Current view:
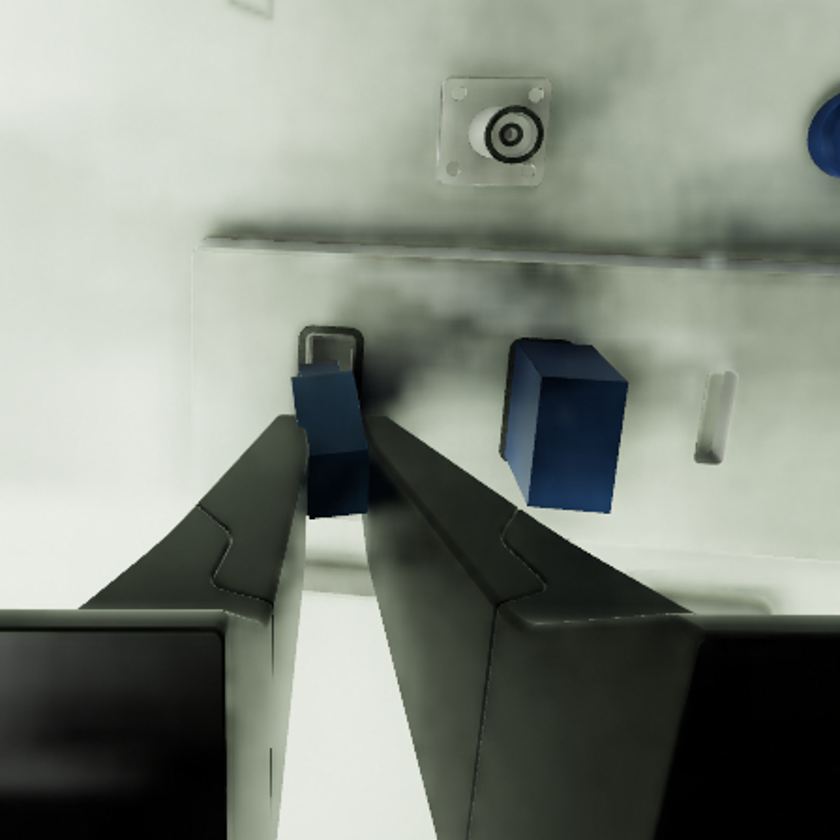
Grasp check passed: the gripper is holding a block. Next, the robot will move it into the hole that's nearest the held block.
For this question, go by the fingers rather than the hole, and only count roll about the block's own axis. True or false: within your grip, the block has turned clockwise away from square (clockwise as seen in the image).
False
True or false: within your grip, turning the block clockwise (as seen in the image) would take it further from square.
False
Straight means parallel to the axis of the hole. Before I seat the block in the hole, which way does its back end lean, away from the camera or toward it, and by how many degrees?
Toward the camera, by 2 degrees.
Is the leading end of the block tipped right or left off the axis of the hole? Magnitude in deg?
Left, 7°
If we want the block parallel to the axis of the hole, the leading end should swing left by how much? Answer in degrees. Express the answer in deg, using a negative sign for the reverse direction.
-7
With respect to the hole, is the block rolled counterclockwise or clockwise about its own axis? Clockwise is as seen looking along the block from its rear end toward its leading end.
Counterclockwise
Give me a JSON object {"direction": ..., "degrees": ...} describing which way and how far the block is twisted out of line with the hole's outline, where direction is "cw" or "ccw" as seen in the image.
{"direction": "ccw", "degrees": 8}
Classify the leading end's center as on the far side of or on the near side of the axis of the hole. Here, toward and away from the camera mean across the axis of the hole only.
Far side
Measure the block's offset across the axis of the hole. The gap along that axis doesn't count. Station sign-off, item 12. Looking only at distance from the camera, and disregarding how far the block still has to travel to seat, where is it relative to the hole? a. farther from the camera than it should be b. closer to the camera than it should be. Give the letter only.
a
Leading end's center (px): [323, 411]
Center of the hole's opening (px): [329, 389]
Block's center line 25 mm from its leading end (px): [337, 483]
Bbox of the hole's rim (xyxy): [305, 335, 353, 442]
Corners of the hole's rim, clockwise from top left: [309, 335], [353, 337], [348, 442], [305, 439]
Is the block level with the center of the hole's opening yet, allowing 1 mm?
Yes
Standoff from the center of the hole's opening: 1.0 mm
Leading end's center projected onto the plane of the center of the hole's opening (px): [324, 409]
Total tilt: 7°
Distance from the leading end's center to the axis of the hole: 3.8 mm
